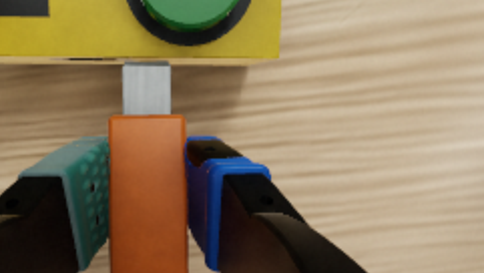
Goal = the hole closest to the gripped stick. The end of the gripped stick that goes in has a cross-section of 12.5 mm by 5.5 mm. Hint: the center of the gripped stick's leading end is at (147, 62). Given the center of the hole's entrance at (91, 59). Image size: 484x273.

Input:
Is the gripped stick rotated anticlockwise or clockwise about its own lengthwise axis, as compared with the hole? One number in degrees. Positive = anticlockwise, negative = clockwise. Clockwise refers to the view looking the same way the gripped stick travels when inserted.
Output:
1

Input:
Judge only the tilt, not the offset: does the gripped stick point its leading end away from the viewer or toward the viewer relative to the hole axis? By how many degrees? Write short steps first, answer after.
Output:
If it were straight, the gripped stick would be seen about 87° from end-on
It's seen about 78° from end-on
Its rear end leans 87 - 78 = 9° toward the viewer, so its leading end points away from the viewer
Answer: 9° away

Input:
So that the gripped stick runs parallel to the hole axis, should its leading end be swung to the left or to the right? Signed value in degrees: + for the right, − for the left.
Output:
0

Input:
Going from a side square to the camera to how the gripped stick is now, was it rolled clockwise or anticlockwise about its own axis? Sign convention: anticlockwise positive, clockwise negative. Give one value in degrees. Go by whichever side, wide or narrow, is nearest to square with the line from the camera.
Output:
4
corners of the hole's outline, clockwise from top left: (63, 58), (114, 59), (117, 60), (69, 60)
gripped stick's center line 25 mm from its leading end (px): (148, 158)
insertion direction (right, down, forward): [0.01, -0.99, -0.15]
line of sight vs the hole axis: 87°
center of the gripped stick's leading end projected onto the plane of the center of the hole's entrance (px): (147, 57)
